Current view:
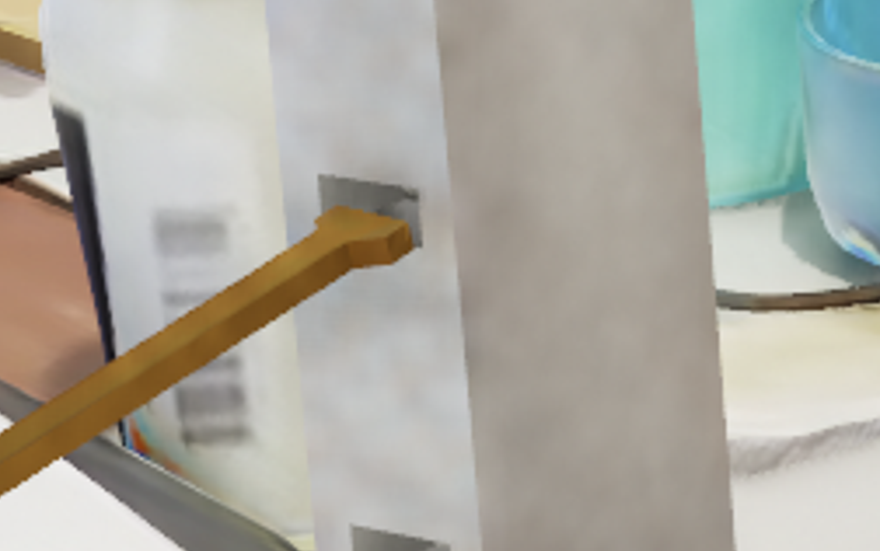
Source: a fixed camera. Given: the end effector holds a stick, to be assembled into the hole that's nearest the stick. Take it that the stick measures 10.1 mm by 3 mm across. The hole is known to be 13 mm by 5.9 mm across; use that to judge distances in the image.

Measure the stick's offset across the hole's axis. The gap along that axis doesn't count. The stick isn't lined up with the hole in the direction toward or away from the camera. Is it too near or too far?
Too near
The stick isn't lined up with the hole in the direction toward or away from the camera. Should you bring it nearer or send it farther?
Farther
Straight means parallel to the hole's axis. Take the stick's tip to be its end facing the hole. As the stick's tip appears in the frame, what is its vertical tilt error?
Tip tilted up
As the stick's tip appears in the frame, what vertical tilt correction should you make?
Tip tilted down
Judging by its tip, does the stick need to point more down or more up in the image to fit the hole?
down
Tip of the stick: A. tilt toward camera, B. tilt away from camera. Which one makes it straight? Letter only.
B
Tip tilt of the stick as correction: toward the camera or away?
As correction, the tip should be tilted 10° away from the camera.
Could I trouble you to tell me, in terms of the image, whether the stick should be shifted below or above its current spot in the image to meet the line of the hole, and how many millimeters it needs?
Above, 1.6 mm
